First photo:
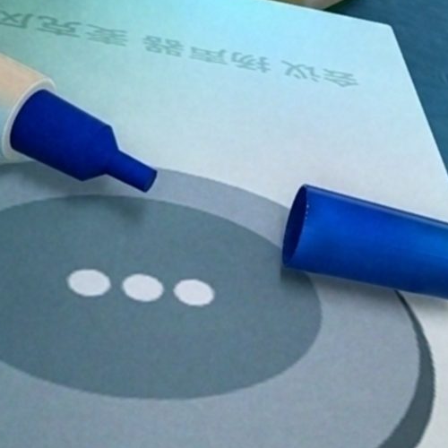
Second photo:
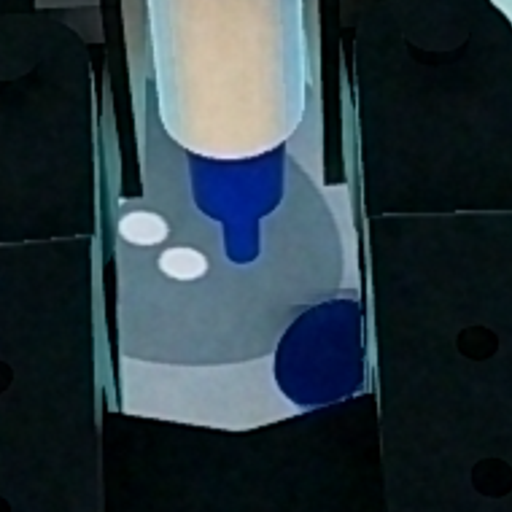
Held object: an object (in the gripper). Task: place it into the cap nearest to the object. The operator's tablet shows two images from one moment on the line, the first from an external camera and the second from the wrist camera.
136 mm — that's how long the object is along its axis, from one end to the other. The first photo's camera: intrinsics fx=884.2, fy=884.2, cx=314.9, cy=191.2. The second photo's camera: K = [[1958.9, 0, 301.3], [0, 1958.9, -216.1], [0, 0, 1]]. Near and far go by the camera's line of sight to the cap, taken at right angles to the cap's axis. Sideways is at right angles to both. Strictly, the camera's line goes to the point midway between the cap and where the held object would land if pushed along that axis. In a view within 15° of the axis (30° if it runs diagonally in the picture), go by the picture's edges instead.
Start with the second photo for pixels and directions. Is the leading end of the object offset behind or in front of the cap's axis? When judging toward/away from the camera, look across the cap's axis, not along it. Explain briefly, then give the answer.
The second photo: leading end at (242, 248), cap at (328, 351)
The first photo: leading end at (150, 181), cap at (294, 225)
Let g be the gap along the axis, d the offset away from the second photo's camera, and s the offset to the right in the second photo
s ≈ -0.9 mm
In the second photo it looks 14.2 mm out along the axis: 0.64 g + 0.77 d = 14.2
In the first photo it looks 23.6 mm out along the axis: 0.98 g + 0.05 d + 0.19 s = 23.6
Solving: g = 24.3 mm, d = -1.8 mm
Answer: In front
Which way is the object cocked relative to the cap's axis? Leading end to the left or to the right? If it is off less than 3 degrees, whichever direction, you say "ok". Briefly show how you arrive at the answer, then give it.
Leading end at (242, 248)
30 mm back along its center line: (228, 51)
If it were straight, that would be at (117, 79)
The difference has a component of 106.1 px to the right
At about 10.12 px/mm, that's 106.1 / 10.12 = 10.5 mm
Its back end leans asin(10.5 / 30) = 20° that way, so its leading end points to the left
Answer: Left
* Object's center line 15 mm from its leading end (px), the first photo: (68, 139)
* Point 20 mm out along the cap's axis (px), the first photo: (174, 197)
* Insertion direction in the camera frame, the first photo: [0.95, 0.23, 0.21]
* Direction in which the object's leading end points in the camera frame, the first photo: [0.89, 0.45, -0.11]
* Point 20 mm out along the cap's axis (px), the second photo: (257, 255)
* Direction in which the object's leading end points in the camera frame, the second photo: [0.03, 0.80, 0.60]
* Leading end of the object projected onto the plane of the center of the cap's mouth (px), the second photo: (329, 366)
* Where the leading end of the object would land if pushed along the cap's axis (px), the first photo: (297, 216)
